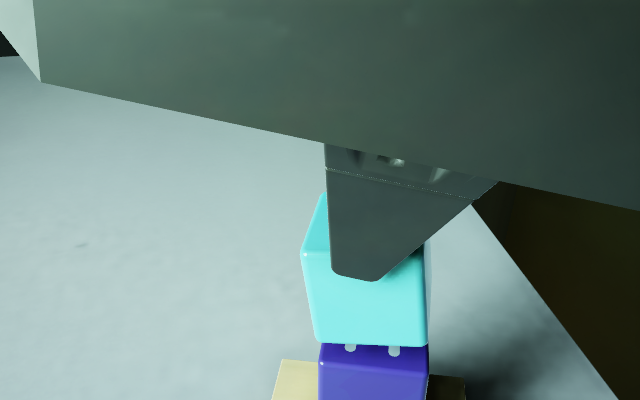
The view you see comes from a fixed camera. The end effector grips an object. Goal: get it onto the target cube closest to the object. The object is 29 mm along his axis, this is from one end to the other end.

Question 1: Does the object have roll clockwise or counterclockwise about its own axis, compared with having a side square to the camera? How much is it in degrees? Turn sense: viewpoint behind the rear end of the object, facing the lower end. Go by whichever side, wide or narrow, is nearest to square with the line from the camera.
11° clockwise
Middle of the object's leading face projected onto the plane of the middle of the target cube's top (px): [374, 328]
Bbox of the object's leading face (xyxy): [314, 273, 432, 350]
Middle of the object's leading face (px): [376, 308]
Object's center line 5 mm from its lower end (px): [374, 294]
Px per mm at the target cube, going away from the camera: 2.5
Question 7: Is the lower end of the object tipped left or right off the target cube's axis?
Right
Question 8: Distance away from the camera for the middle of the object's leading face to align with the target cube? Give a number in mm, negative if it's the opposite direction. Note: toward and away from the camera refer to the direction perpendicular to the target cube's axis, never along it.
0
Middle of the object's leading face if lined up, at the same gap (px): [377, 309]
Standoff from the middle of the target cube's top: 7 mm
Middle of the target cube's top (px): [376, 329]
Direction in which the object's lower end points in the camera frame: [0.13, 0.85, 0.51]
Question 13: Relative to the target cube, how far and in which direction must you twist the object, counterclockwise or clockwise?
Twist it 3° counterclockwise.
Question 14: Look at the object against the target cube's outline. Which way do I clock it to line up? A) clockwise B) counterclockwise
B
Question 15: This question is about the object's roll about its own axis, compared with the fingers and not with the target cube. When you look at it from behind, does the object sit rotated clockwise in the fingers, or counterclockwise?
clockwise
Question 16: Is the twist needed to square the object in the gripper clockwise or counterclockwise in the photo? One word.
counterclockwise
